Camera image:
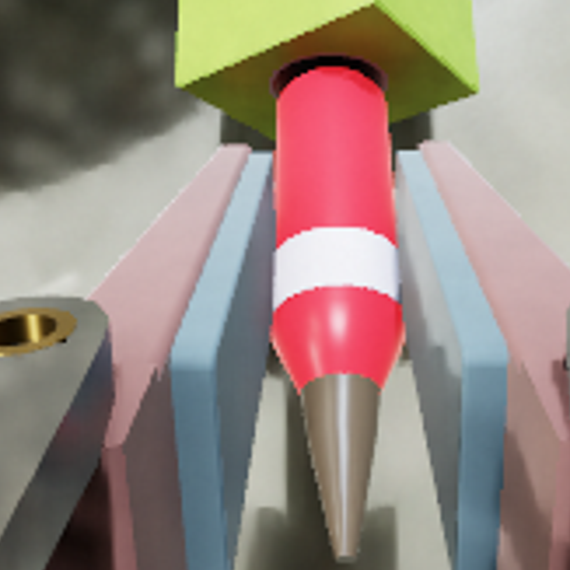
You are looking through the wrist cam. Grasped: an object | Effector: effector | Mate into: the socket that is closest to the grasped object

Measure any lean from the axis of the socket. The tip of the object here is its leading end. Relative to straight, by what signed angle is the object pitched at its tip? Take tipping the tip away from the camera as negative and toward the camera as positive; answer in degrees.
-18.3°
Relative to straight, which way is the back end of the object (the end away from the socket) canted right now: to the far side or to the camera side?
Camera side
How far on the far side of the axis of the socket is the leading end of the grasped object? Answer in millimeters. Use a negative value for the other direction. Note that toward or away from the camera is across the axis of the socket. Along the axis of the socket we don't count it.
-0.6
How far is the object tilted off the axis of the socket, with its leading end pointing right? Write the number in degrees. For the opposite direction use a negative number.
-0.3
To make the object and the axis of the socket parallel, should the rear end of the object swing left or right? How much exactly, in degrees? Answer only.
left, 0.3 deg
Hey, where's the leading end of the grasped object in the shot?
[331, 102]
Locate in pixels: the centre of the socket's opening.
[328, 85]
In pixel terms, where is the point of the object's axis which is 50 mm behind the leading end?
[340, 377]
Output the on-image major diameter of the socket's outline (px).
110 px
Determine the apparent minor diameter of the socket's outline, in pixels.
56 px
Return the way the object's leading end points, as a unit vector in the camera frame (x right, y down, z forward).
[-0.01, -0.78, 0.62]
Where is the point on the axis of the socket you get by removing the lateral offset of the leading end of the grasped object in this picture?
[328, 104]
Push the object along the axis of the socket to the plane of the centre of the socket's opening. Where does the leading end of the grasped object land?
[330, 83]
